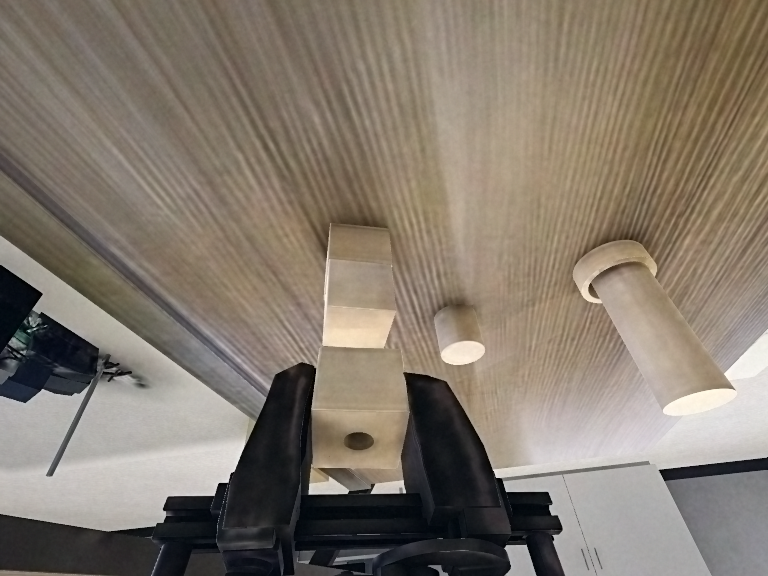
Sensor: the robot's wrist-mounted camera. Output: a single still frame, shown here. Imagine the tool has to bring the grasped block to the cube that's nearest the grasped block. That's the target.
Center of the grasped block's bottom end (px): (358, 375)
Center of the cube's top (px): (357, 330)
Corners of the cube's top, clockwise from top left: (326, 306), (397, 311), (383, 349), (321, 346)
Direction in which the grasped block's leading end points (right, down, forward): [-0.05, -0.56, 0.83]
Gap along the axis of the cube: 27 mm
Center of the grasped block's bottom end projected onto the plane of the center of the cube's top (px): (357, 316)
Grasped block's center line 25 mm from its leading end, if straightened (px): (359, 444)
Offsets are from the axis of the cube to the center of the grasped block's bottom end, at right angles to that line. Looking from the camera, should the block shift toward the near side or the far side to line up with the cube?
Far side
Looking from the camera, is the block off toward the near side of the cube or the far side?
Near side
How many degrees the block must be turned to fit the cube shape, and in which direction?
4° clockwise
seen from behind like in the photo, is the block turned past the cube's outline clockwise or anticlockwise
anticlockwise
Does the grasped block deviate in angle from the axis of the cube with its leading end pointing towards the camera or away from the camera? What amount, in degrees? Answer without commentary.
Away, 15°
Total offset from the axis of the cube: 10 mm
